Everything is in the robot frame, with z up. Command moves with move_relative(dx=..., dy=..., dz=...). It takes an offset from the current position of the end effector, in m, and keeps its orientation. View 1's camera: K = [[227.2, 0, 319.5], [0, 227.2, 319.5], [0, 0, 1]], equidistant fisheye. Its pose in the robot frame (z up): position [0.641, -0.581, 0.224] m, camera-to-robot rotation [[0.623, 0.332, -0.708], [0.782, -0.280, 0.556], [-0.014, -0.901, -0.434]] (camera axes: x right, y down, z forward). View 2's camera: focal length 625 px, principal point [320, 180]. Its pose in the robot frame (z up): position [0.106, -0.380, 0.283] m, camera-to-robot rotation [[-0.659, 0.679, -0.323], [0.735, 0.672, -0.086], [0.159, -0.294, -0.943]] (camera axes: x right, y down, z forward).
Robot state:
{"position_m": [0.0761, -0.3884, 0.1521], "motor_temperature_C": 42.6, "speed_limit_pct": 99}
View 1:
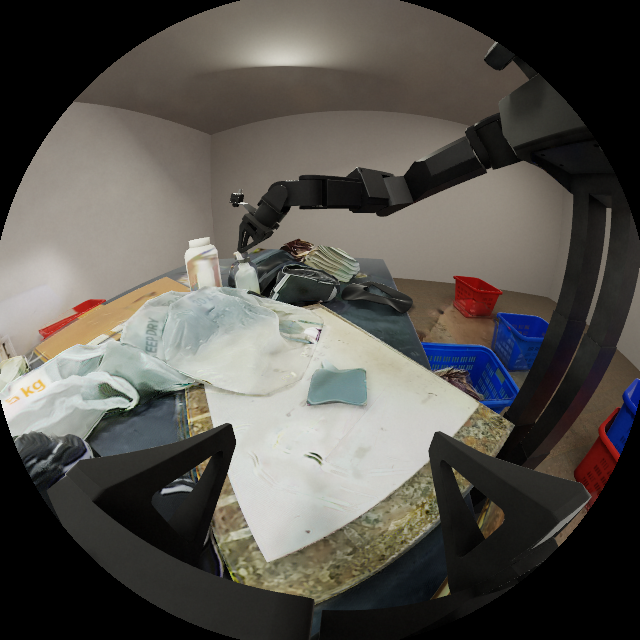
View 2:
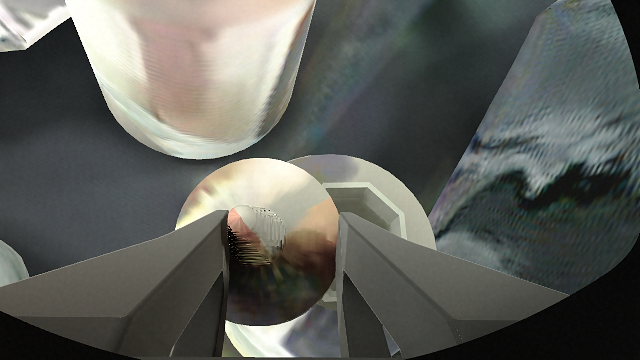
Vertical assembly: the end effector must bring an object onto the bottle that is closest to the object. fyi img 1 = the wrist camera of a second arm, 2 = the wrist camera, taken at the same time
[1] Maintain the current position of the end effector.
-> move_relative(dx=0.0000, dy=0.0000, dz=0.0000)
